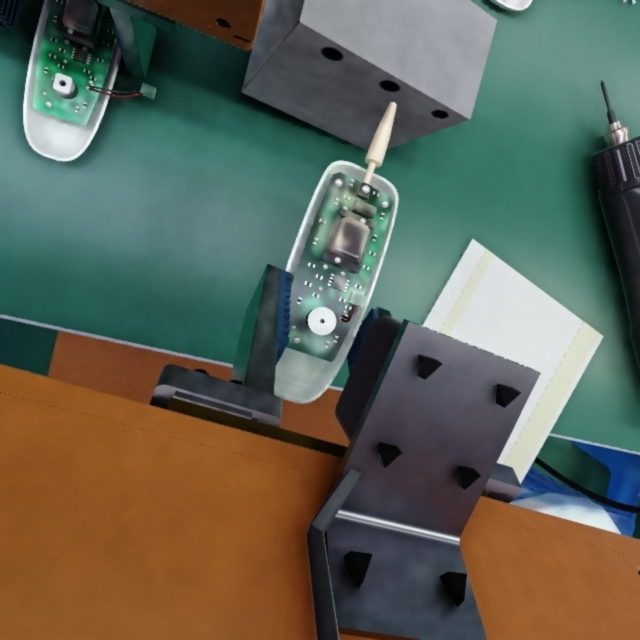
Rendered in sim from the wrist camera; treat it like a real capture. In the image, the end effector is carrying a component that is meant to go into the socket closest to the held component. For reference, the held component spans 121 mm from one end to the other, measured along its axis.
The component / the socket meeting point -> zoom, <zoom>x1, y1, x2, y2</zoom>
<zoom>340, 30, 470, 160</zoom>
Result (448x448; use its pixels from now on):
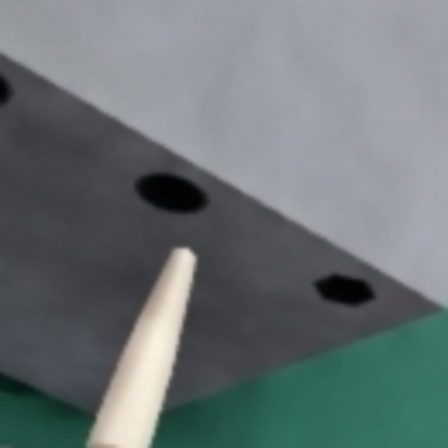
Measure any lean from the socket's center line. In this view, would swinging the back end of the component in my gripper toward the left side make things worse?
Yes
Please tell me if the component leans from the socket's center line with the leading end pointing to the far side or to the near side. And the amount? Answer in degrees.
Far side, 4.8°
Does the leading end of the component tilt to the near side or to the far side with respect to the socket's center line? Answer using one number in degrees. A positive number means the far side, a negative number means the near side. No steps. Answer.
4.8
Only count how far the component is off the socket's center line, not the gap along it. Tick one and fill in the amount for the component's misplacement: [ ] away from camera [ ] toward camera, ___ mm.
Toward camera, 5.6 mm
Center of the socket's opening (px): (171, 193)
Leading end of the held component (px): (183, 255)
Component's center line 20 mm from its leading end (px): (126, 420)
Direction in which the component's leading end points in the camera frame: [0.33, -0.94, 0.04]
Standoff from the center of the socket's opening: 0.0091 m
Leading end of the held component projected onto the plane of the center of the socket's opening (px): (204, 175)
